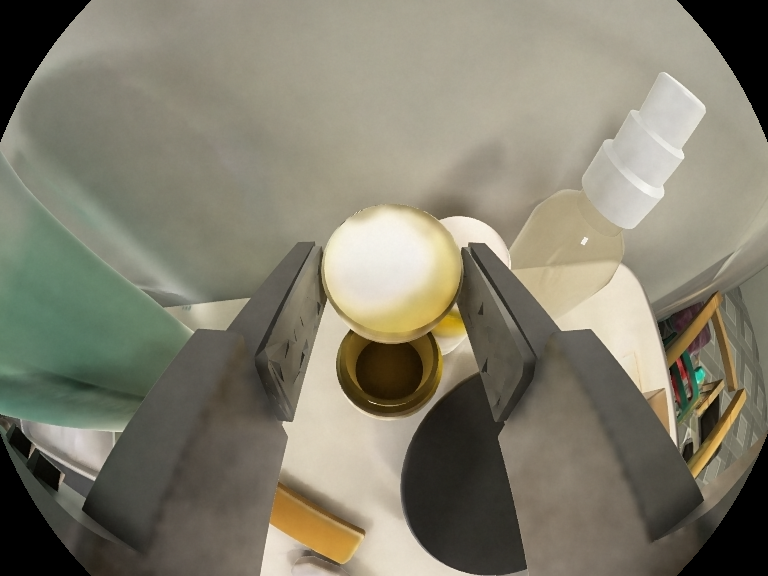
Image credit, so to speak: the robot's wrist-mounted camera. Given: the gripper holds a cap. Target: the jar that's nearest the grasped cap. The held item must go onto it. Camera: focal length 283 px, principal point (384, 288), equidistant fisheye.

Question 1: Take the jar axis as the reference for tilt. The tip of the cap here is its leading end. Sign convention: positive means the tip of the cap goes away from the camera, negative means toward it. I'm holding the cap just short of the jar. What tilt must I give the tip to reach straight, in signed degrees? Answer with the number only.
-10

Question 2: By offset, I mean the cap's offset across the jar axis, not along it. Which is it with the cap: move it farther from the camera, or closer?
Move it closer to the camera, 18 mm.

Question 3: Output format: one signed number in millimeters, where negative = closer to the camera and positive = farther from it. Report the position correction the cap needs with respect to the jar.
-18
